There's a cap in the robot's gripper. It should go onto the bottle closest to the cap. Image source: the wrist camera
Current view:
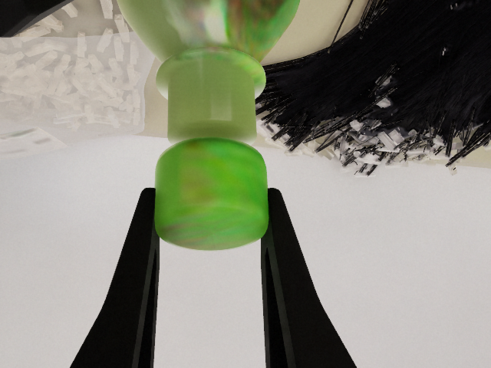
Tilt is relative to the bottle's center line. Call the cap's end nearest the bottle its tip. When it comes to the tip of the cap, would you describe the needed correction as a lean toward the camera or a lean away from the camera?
Toward
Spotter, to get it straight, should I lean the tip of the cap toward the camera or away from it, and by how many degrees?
Toward the camera, 10°
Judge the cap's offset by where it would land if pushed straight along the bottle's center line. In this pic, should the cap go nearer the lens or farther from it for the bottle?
Nearer
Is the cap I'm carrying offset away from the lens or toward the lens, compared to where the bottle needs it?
It's offset away from the lens.
